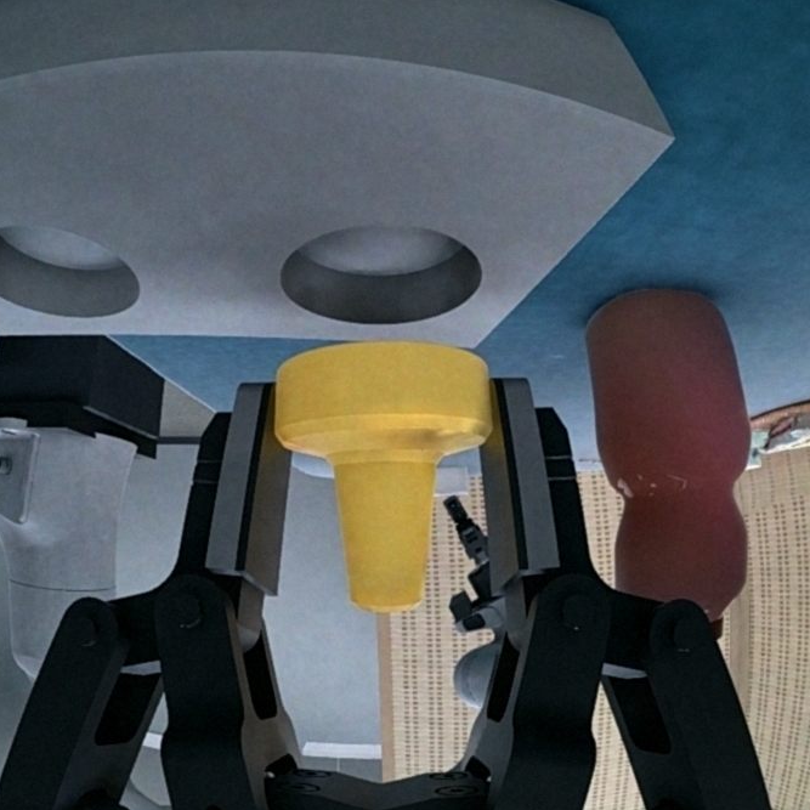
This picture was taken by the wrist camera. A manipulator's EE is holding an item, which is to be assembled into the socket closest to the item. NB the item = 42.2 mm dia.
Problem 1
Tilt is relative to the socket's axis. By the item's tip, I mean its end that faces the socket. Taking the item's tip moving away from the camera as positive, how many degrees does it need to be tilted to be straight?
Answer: 3°
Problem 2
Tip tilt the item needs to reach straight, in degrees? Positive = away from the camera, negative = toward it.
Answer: +3°
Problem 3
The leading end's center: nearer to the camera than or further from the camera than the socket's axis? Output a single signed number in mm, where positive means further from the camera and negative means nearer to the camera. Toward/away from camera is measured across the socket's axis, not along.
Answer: +0.2
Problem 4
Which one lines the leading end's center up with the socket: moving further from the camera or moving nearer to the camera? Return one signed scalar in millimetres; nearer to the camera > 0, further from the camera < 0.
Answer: +0.2
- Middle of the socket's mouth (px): (381, 283)
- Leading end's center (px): (382, 373)
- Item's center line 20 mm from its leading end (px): (384, 475)
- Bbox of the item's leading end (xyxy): [277, 339, 487, 396]
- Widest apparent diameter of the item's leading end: 210 px
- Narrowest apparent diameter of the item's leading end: 56 px
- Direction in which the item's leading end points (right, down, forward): [-0.01, -0.98, 0.19]
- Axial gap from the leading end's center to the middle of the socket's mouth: 20.3 mm
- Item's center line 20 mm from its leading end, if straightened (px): (384, 474)
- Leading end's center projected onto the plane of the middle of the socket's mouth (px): (381, 284)
